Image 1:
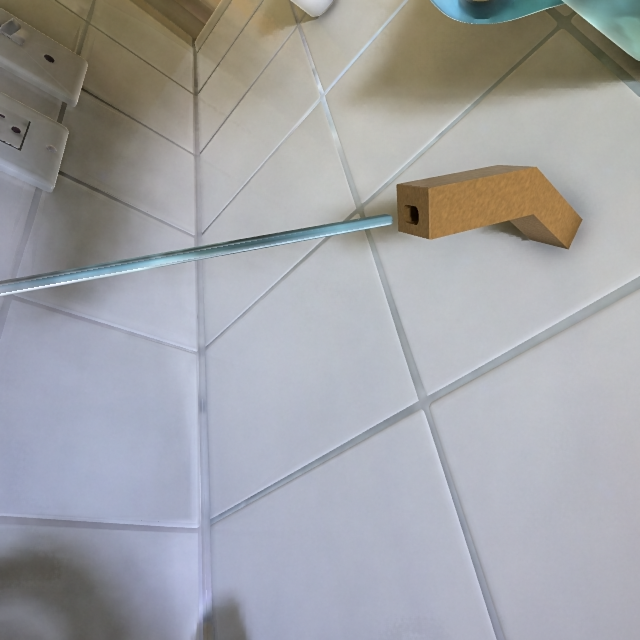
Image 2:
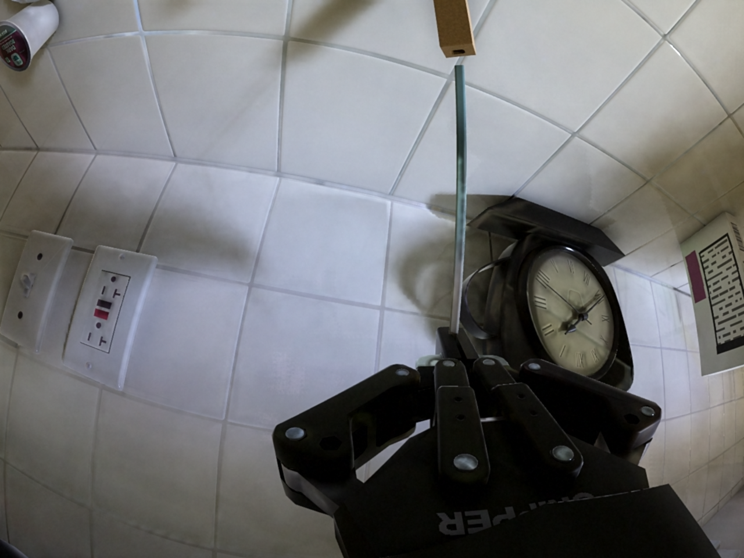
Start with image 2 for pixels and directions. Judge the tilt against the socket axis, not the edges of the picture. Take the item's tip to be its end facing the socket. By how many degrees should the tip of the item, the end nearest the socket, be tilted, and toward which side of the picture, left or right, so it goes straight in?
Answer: 3.6° to the left
